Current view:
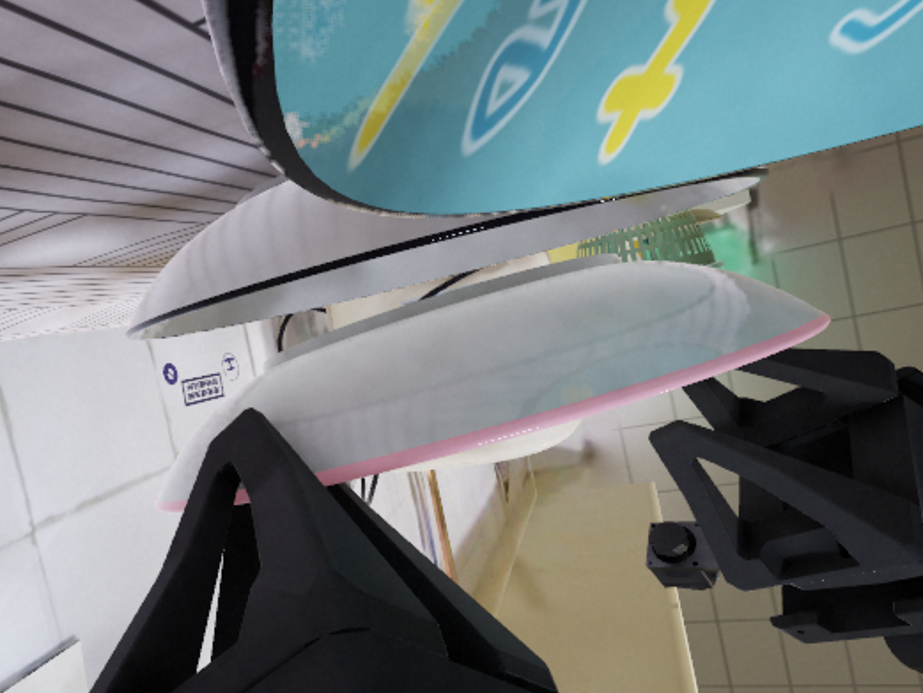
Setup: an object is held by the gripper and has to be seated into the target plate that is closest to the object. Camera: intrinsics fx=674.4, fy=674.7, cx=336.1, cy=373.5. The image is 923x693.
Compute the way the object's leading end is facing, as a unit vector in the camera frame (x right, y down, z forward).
[-0.28, -0.96, 0.04]

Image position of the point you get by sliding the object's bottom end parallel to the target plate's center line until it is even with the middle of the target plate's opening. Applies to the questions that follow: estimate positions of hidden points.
(422, 269)

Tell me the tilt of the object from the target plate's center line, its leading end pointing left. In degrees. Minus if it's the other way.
4

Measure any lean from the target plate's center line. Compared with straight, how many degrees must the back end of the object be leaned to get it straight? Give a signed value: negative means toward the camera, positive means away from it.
+6°

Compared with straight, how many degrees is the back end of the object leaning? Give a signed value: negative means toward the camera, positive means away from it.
-6°

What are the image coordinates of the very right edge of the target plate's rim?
(728, 195)

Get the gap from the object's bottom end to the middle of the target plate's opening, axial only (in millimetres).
15.4 mm

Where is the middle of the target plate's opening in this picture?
(426, 270)

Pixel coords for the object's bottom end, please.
(433, 316)

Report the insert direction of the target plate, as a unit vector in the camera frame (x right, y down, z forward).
[-0.23, -0.97, -0.07]

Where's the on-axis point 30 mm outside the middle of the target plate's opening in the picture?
(445, 357)

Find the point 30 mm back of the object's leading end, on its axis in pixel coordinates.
(460, 405)

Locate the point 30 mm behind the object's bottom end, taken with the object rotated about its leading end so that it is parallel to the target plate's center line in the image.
(454, 406)

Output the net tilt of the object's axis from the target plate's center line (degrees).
7 degrees
